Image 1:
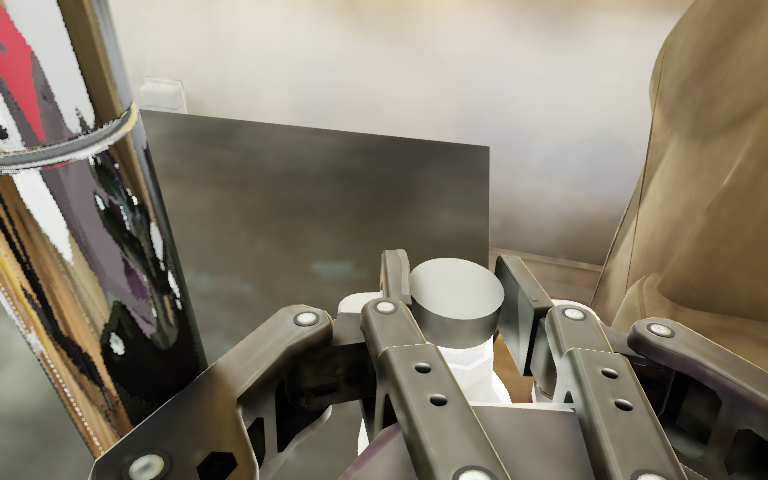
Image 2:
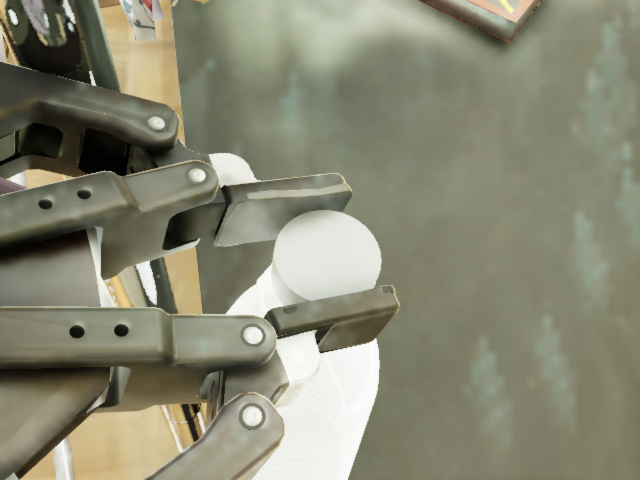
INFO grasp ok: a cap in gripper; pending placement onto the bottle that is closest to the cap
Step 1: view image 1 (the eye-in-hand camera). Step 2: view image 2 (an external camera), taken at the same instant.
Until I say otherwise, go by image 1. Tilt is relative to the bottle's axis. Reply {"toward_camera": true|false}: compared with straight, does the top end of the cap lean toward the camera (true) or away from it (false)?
{"toward_camera": false}

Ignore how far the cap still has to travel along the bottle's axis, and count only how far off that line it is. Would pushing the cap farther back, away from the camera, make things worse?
Yes

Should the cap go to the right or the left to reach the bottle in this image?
The right
